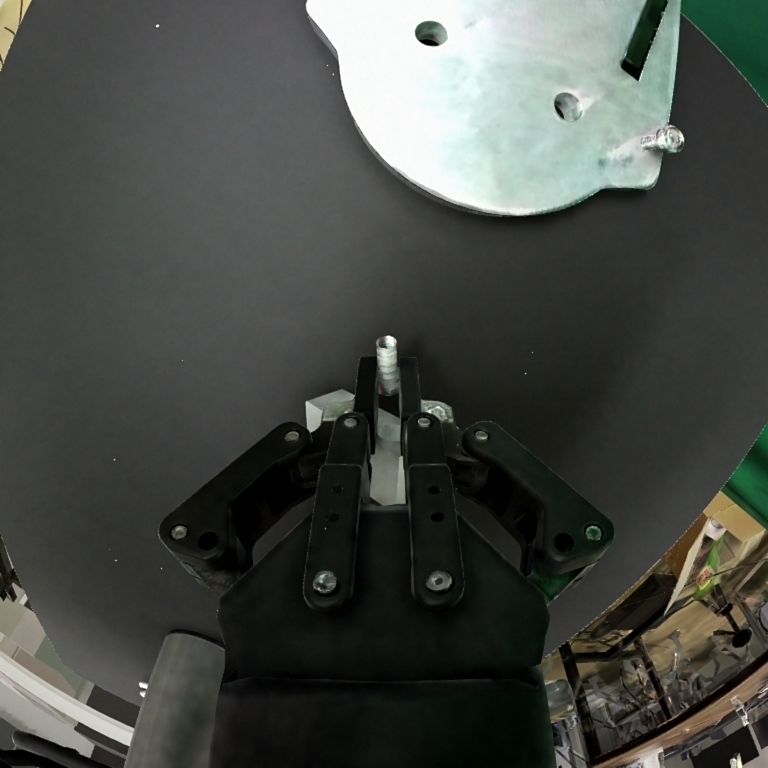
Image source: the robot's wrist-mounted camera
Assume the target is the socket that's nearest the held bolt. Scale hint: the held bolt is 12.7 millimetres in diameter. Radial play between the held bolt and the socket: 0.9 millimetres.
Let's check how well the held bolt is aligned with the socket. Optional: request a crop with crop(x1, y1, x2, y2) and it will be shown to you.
crop(310, 290, 510, 490)
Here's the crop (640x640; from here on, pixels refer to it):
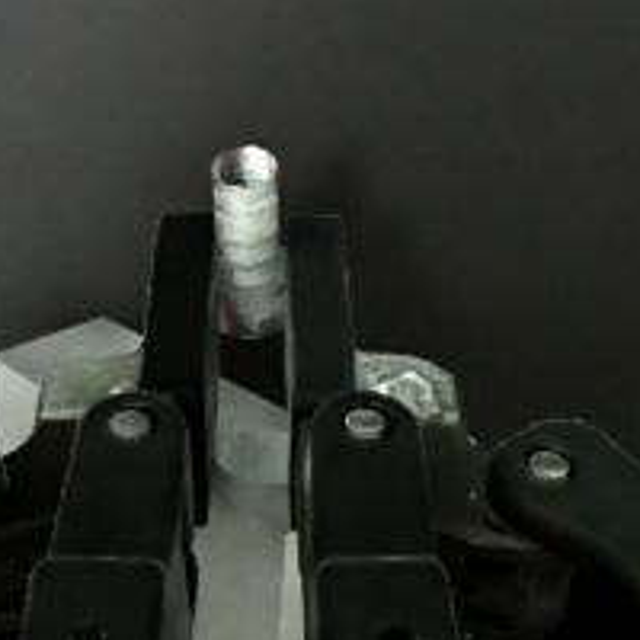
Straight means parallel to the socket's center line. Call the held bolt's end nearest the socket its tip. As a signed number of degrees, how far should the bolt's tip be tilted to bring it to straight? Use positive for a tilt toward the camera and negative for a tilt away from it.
+20°
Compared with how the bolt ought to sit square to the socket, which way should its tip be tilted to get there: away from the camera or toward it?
Toward it
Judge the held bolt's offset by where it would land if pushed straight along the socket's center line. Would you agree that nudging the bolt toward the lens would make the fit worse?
No
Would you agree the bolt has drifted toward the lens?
No
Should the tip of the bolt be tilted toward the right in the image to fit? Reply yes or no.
no
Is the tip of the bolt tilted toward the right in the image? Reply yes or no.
yes
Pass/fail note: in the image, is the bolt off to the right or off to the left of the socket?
Off to the left
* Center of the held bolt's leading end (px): (250, 308)
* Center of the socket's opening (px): (267, 455)
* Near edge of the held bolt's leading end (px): (249, 342)
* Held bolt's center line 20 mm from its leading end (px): (245, 193)
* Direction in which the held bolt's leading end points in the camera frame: [0.04, 0.72, 0.70]
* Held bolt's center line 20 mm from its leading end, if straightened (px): (256, 167)
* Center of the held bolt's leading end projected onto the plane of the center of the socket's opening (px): (244, 447)
